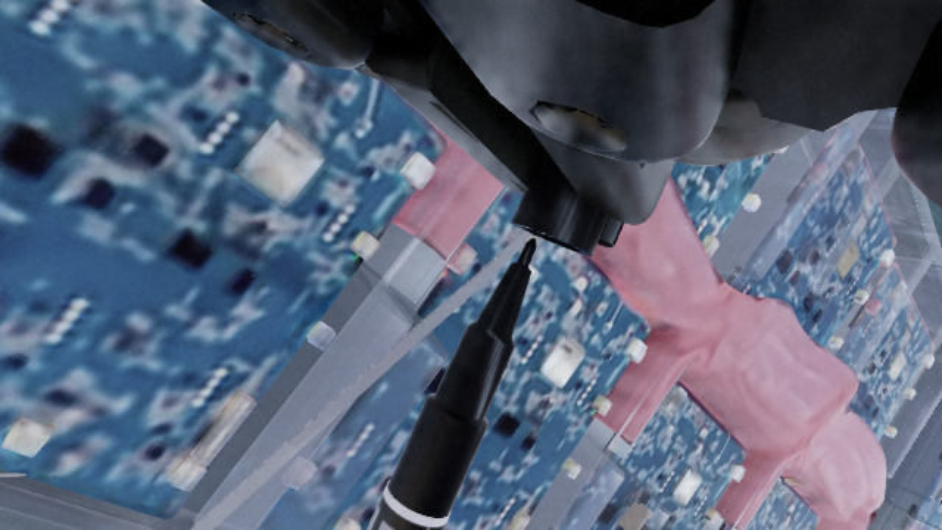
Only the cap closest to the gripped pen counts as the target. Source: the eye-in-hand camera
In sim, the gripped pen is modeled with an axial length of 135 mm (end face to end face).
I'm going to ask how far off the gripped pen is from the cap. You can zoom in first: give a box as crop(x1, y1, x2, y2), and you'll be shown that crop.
crop(390, 200, 660, 470)
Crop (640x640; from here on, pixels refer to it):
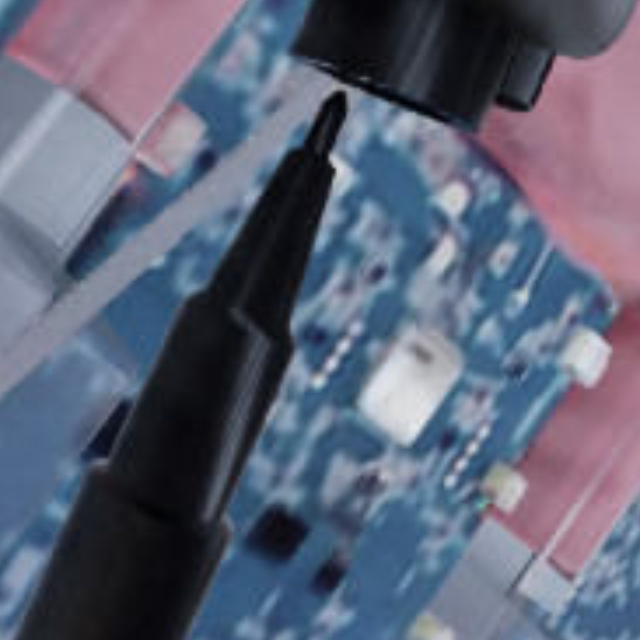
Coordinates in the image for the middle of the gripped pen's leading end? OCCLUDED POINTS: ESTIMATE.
(342,90)
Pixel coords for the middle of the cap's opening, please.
(383,92)
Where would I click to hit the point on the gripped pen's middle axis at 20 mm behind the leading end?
(205,398)
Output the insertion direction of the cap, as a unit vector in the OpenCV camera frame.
[0.40, -0.92, -0.02]
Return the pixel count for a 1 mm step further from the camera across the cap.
1.7
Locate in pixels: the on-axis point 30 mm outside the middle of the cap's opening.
(157,609)
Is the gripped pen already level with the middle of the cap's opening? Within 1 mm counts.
yes
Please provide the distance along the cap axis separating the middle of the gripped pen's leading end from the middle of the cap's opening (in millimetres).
0.2
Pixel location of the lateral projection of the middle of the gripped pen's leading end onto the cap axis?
(382,95)
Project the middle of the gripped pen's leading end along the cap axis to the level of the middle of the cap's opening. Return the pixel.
(344,88)
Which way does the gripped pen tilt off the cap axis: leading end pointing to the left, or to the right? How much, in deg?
0°
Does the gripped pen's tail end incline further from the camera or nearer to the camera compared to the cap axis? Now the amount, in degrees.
0°
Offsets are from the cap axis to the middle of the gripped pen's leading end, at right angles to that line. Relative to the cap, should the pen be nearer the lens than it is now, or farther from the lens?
Nearer
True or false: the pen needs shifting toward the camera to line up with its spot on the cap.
True
